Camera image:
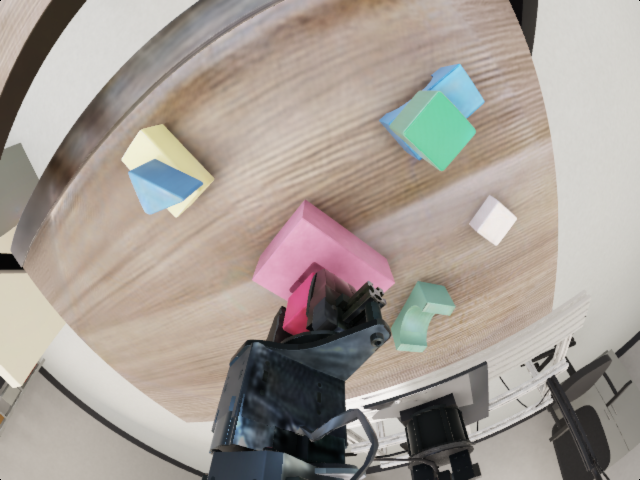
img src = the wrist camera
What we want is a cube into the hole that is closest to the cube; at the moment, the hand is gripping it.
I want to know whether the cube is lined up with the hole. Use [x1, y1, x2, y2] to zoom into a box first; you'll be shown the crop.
[280, 220, 390, 330]
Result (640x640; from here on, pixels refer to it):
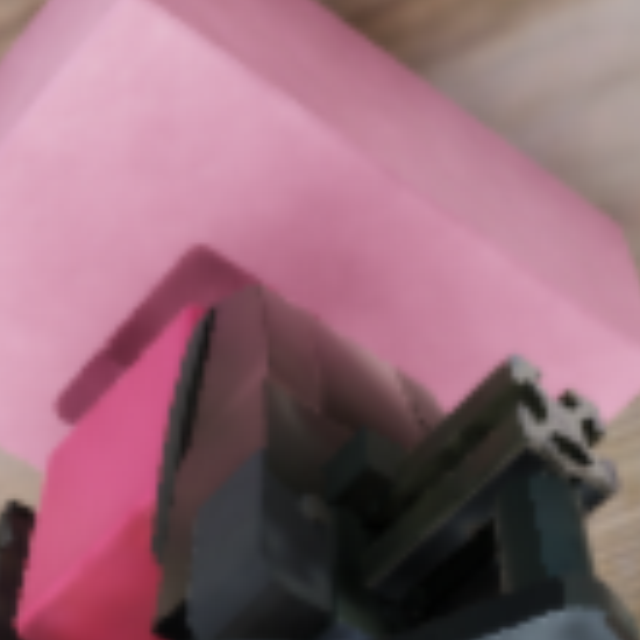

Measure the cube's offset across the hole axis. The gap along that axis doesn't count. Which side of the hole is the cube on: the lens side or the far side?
the lens side

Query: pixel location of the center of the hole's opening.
[226, 395]

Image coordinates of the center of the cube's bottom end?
[220, 447]

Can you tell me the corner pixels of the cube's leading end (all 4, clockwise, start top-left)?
[194, 294], [407, 435], [243, 579], [36, 456]

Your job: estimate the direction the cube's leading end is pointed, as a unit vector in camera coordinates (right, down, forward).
[0.02, -0.47, 0.88]

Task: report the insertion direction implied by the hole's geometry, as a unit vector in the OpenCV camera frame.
[0.00, -0.48, 0.88]

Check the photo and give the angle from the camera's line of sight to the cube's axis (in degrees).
40 deg

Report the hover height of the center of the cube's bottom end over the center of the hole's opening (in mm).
13.6 mm

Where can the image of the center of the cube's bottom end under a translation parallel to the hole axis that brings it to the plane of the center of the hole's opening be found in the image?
[221, 374]
